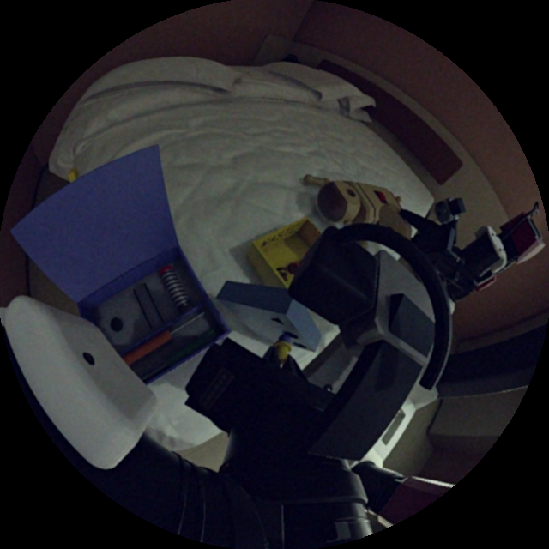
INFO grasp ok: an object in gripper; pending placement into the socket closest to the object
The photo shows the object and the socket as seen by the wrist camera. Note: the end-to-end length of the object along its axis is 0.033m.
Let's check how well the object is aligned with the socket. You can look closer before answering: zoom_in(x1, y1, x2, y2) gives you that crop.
zoom_in(230, 280, 330, 380)
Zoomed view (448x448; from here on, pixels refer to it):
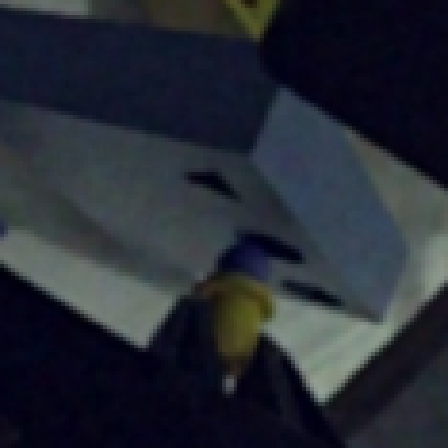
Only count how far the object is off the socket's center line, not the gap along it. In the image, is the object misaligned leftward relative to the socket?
Yes
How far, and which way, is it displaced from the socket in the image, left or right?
4.4 mm left
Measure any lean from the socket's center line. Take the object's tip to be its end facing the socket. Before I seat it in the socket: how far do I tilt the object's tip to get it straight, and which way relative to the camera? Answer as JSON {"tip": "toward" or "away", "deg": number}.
{"tip": "toward", "deg": 25}
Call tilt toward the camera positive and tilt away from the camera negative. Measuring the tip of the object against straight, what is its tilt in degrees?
-25°
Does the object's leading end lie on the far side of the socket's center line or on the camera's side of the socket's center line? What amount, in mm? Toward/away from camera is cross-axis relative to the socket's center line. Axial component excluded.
Hard to tell from this view: probably between 13.0 mm to the camera's side and 4.0 mm to the far side. I'd look again from closer, or from another side.
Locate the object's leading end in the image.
[246, 256]
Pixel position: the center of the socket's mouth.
[269, 247]
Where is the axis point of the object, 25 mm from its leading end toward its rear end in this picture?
[224, 337]
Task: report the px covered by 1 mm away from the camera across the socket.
1.0
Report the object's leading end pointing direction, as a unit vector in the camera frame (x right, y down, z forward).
[0.24, -0.52, 0.82]
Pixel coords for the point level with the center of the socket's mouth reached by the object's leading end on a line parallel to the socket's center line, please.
[256, 233]
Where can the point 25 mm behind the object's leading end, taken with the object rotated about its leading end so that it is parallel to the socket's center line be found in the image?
[206, 348]
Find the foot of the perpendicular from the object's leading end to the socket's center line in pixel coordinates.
[260, 268]
